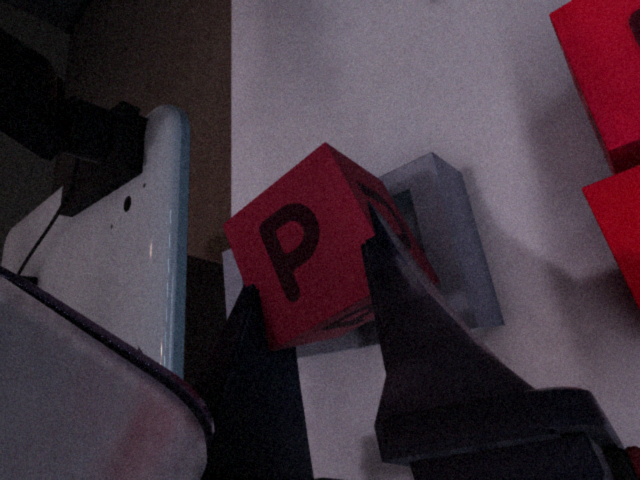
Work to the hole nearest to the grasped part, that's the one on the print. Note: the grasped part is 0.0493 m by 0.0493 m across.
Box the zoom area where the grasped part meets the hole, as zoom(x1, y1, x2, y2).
zoom(260, 140, 550, 430)
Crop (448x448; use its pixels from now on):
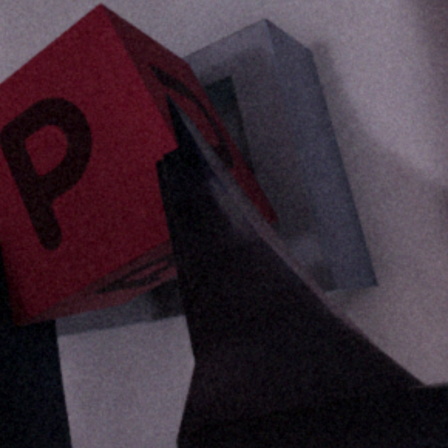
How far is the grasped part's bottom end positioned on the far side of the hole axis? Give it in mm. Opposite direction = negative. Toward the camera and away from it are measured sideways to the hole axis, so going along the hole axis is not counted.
-0.7
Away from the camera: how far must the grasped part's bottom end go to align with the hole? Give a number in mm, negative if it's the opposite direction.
0.7
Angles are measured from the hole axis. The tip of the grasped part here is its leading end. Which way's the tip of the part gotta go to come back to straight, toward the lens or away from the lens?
Toward
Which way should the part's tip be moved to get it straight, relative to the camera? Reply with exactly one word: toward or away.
toward
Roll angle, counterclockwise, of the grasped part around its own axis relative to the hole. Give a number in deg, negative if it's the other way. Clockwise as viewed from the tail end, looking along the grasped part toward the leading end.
15
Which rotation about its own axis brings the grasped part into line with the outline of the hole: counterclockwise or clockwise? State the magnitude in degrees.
15° clockwise
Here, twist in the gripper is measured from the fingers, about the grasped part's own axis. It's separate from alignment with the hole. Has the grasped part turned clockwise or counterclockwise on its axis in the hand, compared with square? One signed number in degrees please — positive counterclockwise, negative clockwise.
8
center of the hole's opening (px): [172, 187]
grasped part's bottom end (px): [155, 183]
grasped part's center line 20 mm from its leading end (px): [122, 177]
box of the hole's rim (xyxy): [94, 74, 274, 290]
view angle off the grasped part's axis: 25°
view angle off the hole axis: 34°
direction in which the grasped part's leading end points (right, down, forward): [0.51, 0.12, 0.85]
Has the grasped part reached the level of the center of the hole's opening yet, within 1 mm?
no
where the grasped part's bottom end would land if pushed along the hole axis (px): [174, 187]
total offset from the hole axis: 0.7 mm
